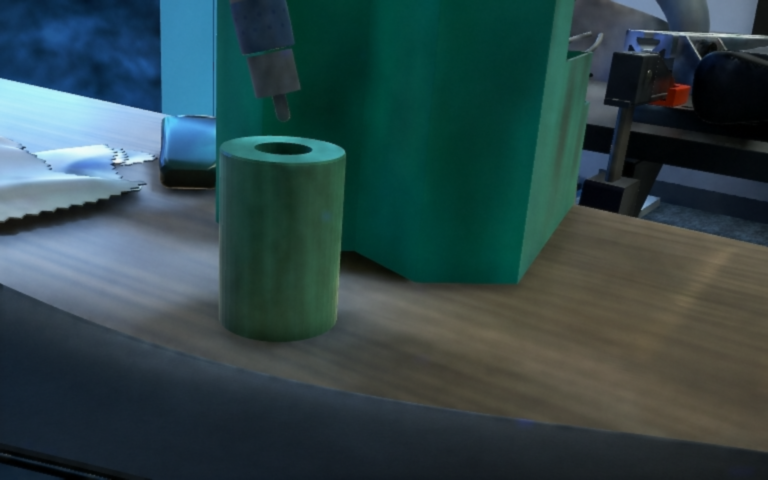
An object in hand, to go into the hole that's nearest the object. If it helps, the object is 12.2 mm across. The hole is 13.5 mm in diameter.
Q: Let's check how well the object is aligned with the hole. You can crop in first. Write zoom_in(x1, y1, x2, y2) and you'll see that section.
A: zoom_in(180, 0, 390, 210)
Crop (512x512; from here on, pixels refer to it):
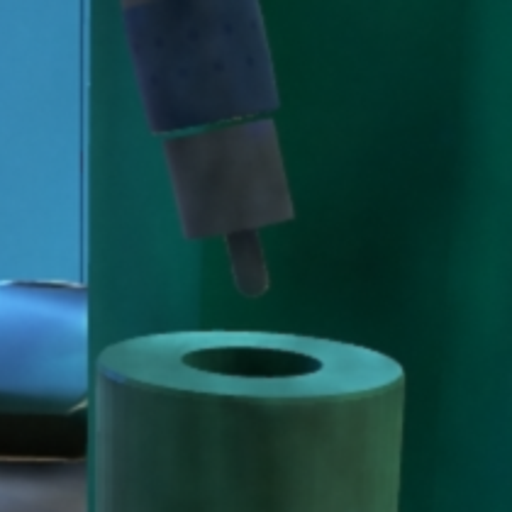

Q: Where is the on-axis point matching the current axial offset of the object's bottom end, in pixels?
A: [254, 293]

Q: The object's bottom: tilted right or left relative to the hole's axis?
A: Right

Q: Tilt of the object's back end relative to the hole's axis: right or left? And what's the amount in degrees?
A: Left, 15°

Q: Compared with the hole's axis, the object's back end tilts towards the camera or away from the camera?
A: Away

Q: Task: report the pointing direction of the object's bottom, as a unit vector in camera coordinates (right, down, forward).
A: [0.19, 0.95, 0.25]

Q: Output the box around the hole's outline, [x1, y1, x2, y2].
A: [181, 346, 323, 377]

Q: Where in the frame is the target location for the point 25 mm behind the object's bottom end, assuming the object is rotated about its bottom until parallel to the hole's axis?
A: [264, 17]

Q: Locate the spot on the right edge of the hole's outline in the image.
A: [323, 365]

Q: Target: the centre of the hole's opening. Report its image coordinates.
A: [252, 361]

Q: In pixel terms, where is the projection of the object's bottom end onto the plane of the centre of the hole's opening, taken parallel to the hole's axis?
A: [253, 365]

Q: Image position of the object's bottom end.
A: [255, 296]
